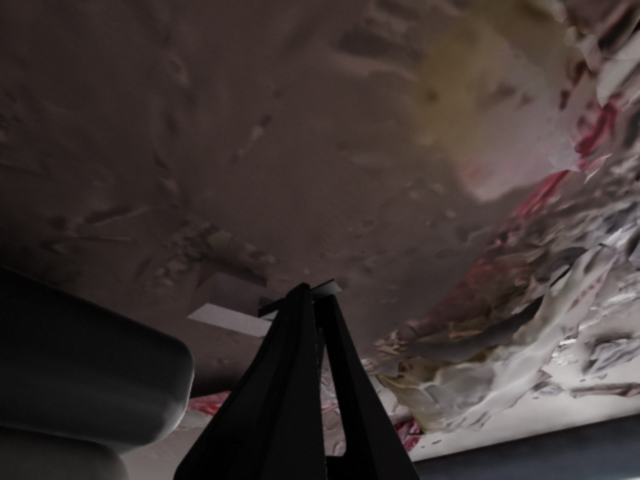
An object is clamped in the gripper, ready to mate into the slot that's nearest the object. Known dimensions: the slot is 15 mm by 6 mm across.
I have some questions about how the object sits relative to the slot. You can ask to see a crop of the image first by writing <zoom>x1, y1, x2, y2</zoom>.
<zoom>200, 270, 300, 370</zoom>
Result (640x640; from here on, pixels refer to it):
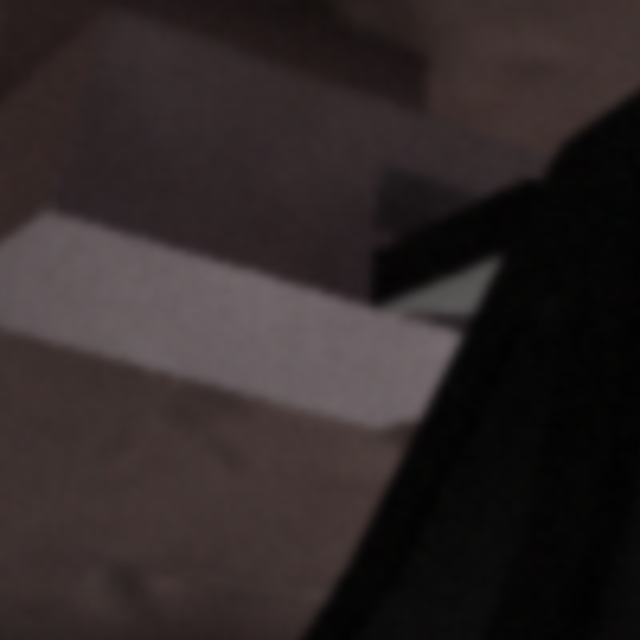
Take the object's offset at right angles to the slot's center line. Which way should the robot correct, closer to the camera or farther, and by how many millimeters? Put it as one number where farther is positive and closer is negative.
+6.5 mm
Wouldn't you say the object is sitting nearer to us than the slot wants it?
Yes
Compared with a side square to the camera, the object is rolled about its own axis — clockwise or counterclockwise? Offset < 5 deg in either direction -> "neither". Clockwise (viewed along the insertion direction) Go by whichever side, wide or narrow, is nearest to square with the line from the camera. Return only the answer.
Clockwise
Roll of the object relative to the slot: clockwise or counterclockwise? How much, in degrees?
13 deg counterclockwise
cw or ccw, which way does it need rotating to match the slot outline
cw
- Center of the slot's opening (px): [452, 219]
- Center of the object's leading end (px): [442, 285]
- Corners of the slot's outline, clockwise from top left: [386, 164], [530, 212], [518, 274], [370, 227]
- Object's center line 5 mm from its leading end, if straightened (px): [468, 276]
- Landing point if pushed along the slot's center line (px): [410, 297]
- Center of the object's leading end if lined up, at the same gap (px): [484, 206]
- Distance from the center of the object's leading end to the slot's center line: 8.2 mm
